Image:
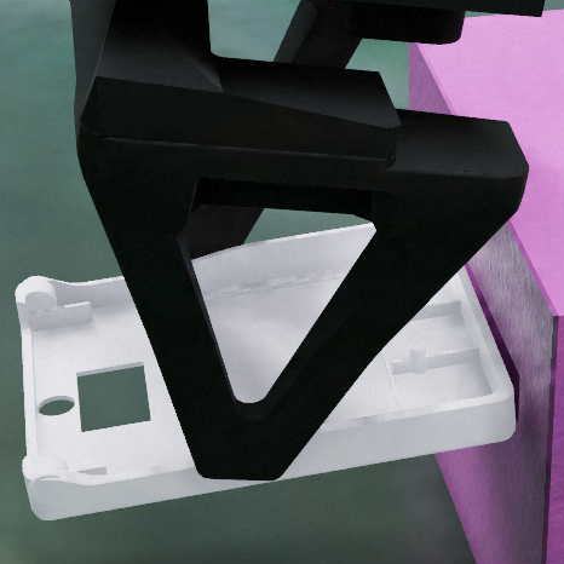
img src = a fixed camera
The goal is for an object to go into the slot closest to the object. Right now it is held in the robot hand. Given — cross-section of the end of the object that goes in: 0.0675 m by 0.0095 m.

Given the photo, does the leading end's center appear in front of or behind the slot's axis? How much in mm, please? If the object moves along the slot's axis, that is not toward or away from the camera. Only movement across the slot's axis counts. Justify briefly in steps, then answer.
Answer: Leading end at [478, 317], slot at [475, 302]
Gap along the axis ≈ 0.9 mm
Pushed straight in, it lands at [483, 316]
Its miss has a component of 6.7 px toward the viewer
Scale that way ≈ 1.08 px/mm
Offset = 6.7 / 1.08 = 6.2 mm
Answer: 6.2 mm in front
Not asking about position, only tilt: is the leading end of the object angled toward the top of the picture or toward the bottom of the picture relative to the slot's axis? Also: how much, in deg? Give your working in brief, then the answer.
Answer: Leading end at [478, 317]
50 mm back along its center line: [219, 361]
If it were straight, that would be at [218, 346]
The difference has a component of 15.1 px toward the bottom of the picture
At about 5.33 px/mm, that's 15.1 / 5.33 = 2.8 mm
Its back end leans asin(2.8 / 50) = 3° that way, so its leading end points toward the top of the picture
Answer: 3° up
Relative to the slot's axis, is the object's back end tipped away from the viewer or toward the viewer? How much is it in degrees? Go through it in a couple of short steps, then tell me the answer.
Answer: If it were straight, the object would be seen about 78° from end-on
It's seen about 82° from end-on
Its back end leans 82 - 78 = 4° away from the viewer, so its leading end points toward the viewer
Answer: 4° away
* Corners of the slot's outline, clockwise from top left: [437, 195], [519, 376], [518, 423], [437, 238]
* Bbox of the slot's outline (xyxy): [437, 195, 519, 423]
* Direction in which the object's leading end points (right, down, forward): [0.98, -0.17, 0.10]
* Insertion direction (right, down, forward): [0.98, -0.11, 0.16]
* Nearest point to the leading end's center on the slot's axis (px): [470, 302]
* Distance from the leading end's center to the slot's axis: 6.9 mm
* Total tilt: 5°
